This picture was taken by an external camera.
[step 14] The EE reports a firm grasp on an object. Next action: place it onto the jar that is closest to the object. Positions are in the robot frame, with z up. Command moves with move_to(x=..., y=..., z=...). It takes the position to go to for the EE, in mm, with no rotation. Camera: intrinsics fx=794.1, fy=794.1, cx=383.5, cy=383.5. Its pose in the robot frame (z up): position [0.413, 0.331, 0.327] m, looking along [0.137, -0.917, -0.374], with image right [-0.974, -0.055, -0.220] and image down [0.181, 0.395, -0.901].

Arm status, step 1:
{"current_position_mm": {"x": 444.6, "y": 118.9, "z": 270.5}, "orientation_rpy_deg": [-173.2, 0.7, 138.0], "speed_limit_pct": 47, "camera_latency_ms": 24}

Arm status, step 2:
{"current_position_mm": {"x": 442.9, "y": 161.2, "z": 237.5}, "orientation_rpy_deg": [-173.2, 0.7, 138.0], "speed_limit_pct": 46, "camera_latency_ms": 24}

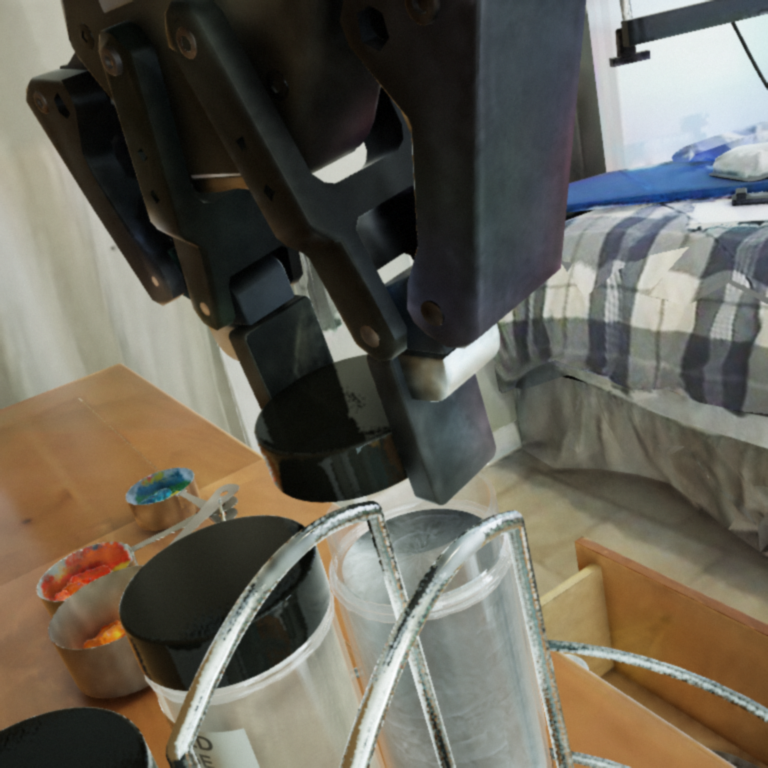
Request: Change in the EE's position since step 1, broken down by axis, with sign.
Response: {"x": -1.7, "y": 42.3, "z": -33.0}

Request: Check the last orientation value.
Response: [-173.2, 0.7, 138.0]
